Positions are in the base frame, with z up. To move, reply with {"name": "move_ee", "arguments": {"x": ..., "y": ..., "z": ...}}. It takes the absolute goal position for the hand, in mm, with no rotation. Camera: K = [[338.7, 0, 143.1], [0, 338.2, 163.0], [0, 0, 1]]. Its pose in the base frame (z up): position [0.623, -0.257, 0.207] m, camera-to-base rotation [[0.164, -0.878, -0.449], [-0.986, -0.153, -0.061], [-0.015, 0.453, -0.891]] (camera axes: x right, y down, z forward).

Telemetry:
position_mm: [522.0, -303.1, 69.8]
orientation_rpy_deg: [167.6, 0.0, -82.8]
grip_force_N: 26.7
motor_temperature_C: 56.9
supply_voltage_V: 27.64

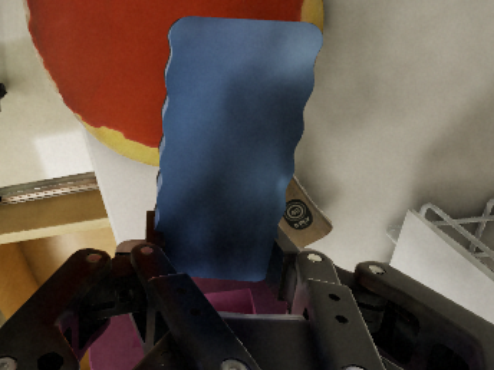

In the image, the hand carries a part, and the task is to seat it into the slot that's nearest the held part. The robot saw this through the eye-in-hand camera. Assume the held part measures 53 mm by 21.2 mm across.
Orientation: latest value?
[167.6, 0.0, -82.8]
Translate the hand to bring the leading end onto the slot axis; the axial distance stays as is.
{"name": "move_ee", "arguments": {"x": 517.7, "y": -293.0, "z": 84.7}}
